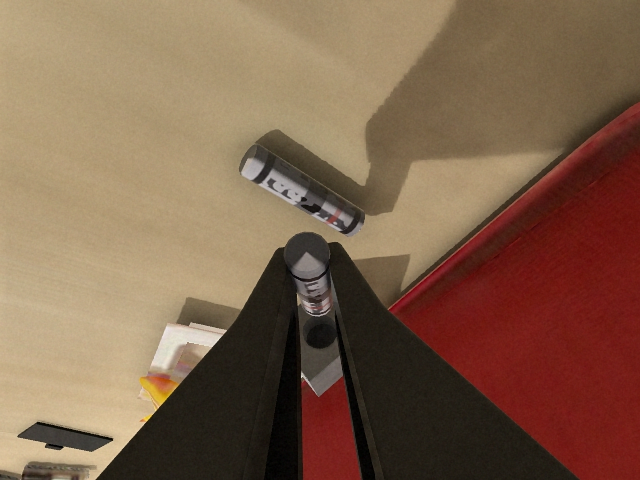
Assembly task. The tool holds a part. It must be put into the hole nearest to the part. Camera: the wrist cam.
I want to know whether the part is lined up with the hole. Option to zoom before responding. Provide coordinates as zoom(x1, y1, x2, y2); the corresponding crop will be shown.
zoom(230, 240, 380, 390)
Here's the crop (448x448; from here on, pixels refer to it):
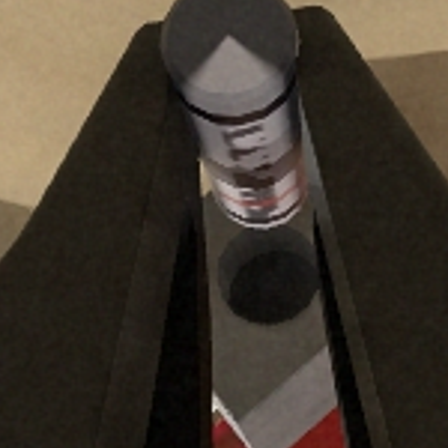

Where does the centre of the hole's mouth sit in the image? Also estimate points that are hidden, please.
[268, 272]

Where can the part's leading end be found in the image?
[261, 183]

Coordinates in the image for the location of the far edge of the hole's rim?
[253, 224]

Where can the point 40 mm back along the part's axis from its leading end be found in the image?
[232, 53]

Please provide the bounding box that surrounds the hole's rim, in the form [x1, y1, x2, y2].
[217, 222, 320, 324]

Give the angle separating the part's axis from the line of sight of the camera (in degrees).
15°

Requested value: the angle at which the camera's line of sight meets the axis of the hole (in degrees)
18°

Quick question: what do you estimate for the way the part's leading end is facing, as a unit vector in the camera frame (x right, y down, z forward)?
[0.05, 0.38, 0.92]

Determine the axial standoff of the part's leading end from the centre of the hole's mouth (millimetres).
22.1 mm

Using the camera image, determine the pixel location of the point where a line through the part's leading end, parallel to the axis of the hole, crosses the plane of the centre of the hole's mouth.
[280, 248]

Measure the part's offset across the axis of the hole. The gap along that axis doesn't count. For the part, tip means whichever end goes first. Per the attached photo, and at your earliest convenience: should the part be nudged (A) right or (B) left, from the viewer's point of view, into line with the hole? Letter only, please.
B

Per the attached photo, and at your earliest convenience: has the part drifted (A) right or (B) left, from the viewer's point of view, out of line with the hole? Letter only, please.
A

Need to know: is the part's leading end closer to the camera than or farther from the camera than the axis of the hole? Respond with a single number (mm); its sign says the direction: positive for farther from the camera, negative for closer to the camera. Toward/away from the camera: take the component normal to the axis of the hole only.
2.4

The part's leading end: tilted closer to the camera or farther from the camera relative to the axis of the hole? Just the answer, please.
Farther

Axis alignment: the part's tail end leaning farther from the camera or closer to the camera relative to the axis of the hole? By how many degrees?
Closer, 7°

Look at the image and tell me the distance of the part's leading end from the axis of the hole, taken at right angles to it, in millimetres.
3.3 mm
